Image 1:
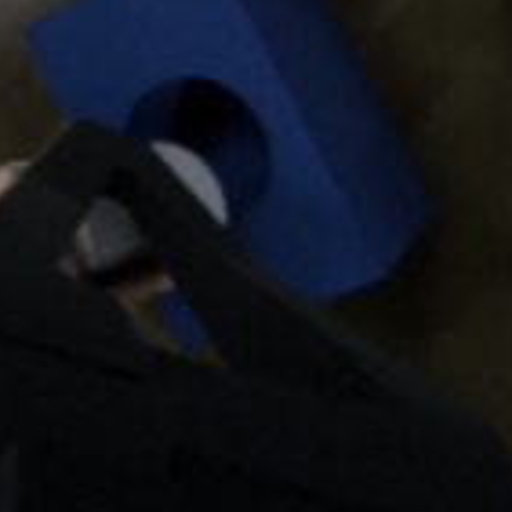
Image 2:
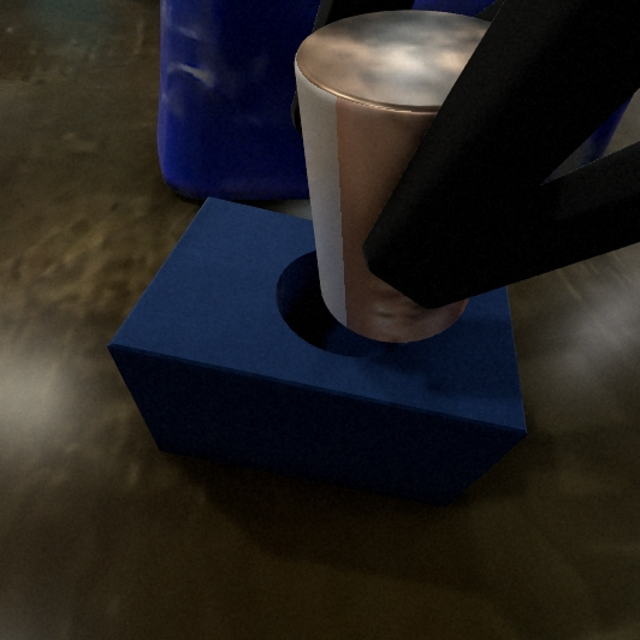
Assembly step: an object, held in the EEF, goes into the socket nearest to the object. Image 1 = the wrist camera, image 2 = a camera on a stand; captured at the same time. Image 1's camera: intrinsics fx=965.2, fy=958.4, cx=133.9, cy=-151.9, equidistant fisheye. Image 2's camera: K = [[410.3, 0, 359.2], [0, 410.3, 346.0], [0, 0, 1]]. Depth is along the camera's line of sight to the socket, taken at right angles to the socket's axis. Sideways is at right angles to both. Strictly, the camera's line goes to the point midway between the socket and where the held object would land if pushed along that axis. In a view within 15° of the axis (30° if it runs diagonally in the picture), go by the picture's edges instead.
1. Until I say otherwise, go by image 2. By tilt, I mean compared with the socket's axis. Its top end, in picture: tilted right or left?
left
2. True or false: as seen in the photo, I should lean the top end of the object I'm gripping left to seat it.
False
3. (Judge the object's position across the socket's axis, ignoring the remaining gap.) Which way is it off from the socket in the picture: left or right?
Right
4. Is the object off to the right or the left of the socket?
It's off to the right.
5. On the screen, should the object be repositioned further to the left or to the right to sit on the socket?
It should be repositioned further to the left.
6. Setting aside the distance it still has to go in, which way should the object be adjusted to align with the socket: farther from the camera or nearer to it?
Farther
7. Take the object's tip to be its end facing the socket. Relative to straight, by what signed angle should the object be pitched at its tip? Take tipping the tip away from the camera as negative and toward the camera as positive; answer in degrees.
+5°
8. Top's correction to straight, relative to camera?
5° away from the camera.
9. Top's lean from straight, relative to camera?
5° toward the camera.
